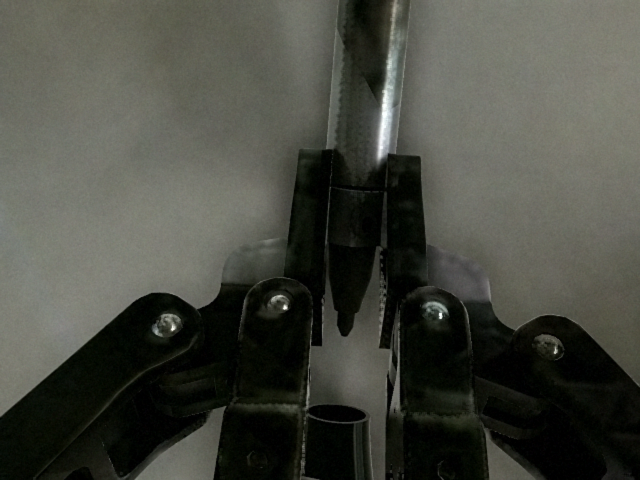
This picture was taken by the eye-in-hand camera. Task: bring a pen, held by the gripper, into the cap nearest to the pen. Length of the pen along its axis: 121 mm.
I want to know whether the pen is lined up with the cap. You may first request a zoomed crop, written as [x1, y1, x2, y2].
[200, 190, 480, 470]
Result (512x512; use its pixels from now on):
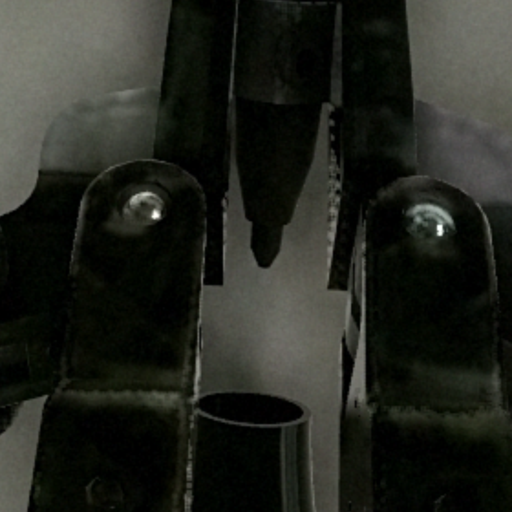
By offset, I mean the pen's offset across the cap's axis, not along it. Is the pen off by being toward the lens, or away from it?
Away from the lens, 3 mm.
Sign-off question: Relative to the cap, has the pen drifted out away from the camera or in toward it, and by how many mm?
Out away from the camera, 3 mm
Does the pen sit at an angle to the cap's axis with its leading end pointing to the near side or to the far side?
Far side
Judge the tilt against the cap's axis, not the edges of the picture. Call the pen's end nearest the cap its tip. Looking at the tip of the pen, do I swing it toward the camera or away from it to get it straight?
Toward
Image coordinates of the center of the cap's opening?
(249, 407)
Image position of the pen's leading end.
(263, 268)
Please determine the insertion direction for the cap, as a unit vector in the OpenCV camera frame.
[-0.08, 1.00, 0.04]
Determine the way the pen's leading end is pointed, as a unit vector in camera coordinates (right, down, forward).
[-0.08, 0.97, 0.23]
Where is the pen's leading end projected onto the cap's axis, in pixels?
(261, 271)
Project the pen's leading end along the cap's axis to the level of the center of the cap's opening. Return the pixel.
(252, 401)
